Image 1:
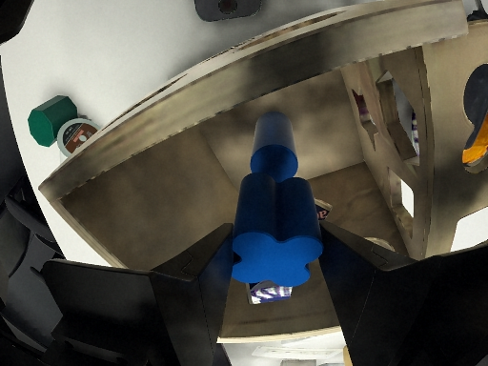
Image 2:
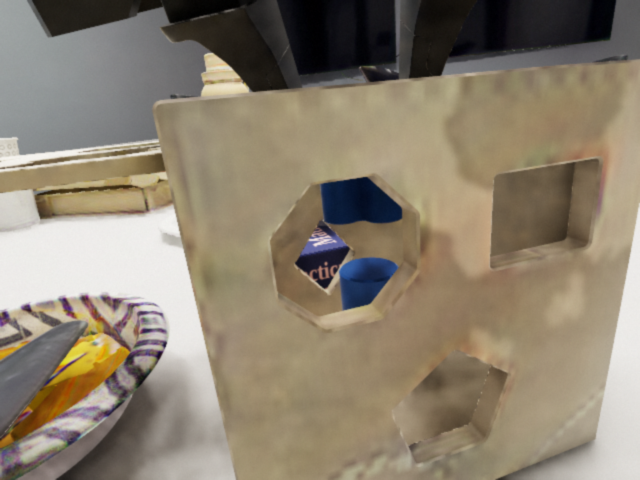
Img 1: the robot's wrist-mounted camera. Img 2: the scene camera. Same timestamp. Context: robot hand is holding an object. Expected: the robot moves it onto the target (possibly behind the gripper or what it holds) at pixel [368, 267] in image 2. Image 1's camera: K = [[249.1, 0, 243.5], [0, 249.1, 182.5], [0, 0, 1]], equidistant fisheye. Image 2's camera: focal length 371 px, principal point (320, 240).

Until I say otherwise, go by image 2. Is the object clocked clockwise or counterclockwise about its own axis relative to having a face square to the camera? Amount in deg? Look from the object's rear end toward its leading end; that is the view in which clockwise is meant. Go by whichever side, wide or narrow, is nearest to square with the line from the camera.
Clockwise, 8°
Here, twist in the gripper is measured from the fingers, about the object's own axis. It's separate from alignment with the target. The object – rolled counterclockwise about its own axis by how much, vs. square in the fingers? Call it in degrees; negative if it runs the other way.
-8
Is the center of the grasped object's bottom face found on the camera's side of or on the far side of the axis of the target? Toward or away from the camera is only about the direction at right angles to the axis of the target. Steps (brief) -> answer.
Image 2: leading end at (365, 212), target at (368, 267)
Image 1: leading end at (273, 202), target at (274, 166)
Let g be the gap along the axis, d the offset away from image 2's camera, and s the offset to the right in image 2
s ≈ 0.2 mm
In image 2 it looks 26.3 mm out along the axis: 0.92 g + 0.4 d = 26.3
In image 1 it looks 19.0 mm out along the axis: 0.54 g + 0.84 d - 0.02 s = 19.0
Solving: g = 26.0 mm, d = 5.9 mm
Final answer: Far side
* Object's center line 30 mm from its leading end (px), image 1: (273, 246)
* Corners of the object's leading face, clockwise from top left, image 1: (242, 169), (315, 178), (298, 230), (236, 222)
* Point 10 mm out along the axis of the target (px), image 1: (274, 176)
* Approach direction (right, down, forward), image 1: [0.10, -0.59, 0.80]
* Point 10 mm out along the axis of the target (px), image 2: (367, 248)
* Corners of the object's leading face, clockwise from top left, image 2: (336, 204), (406, 200), (403, 223), (319, 225)
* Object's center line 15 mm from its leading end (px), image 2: (363, 181)
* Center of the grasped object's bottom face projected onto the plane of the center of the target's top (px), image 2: (368, 263)
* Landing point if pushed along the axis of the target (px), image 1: (273, 174)
